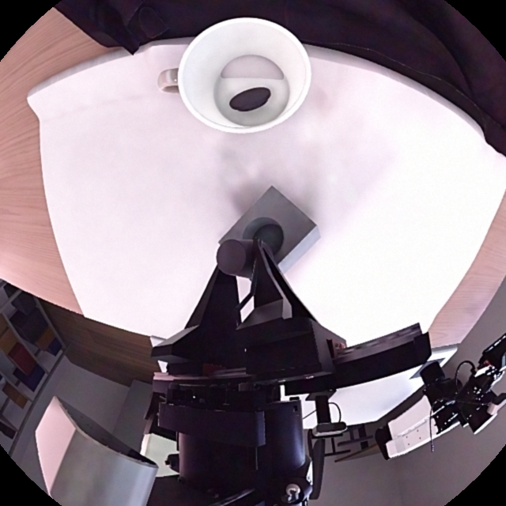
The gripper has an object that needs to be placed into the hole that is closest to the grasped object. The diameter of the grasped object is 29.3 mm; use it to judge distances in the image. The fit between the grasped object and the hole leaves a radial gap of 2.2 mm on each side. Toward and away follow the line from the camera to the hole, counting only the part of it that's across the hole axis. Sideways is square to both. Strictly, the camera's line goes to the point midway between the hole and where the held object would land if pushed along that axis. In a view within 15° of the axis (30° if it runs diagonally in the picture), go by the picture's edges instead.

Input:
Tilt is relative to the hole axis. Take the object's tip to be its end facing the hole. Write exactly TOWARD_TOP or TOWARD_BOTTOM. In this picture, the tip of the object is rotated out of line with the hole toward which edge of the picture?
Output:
TOWARD_TOP

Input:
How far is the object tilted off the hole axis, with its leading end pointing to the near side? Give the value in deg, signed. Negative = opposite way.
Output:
3

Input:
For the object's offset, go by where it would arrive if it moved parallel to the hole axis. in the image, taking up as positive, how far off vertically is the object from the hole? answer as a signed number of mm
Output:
-17.3 mm

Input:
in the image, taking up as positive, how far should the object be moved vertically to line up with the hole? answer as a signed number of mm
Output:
+17.3 mm
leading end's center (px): (254, 259)
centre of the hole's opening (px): (262, 237)
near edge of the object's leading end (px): (271, 268)
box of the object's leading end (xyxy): [237, 240, 273, 279]
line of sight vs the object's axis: 26 degrees
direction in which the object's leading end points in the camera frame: [0.44, 0.08, 0.90]
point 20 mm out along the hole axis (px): (253, 232)
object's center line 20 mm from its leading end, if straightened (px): (244, 256)
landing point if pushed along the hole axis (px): (257, 260)
